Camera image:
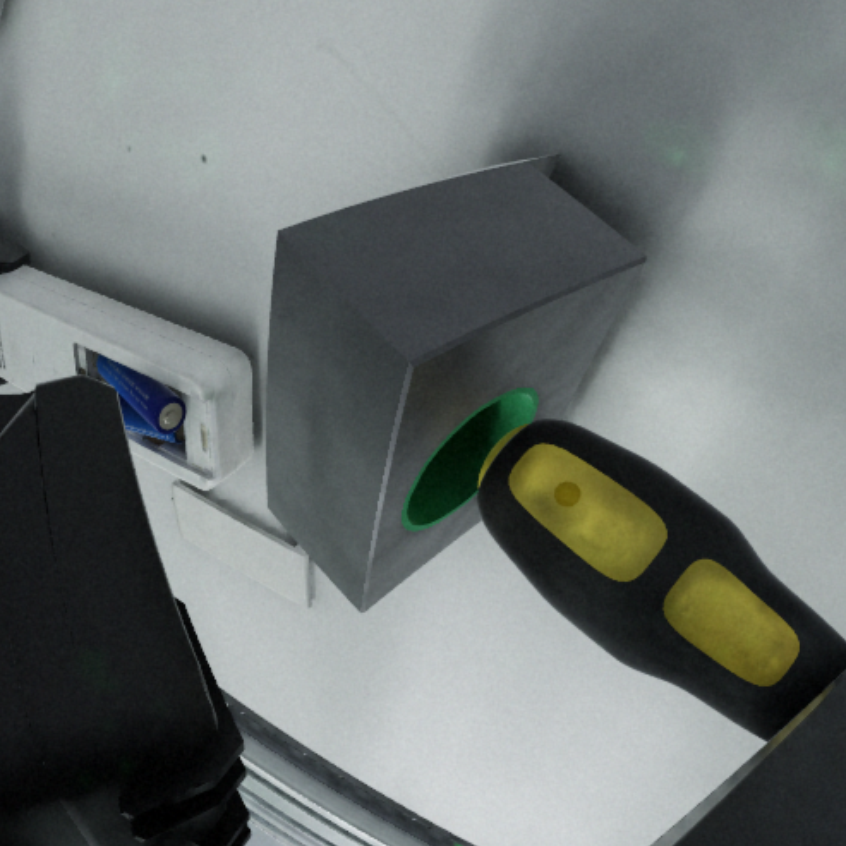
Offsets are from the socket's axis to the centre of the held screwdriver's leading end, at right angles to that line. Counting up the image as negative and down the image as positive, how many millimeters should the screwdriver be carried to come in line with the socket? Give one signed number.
+4 mm
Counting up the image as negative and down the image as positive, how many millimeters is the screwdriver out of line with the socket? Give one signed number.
-4 mm
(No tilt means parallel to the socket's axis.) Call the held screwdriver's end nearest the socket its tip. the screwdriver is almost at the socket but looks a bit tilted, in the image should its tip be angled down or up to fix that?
its tip should be angled up.
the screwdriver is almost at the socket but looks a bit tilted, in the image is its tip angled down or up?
its tip is angled down.
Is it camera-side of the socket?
Yes.
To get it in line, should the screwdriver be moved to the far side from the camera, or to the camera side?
To the far side from the camera, 5 mm.
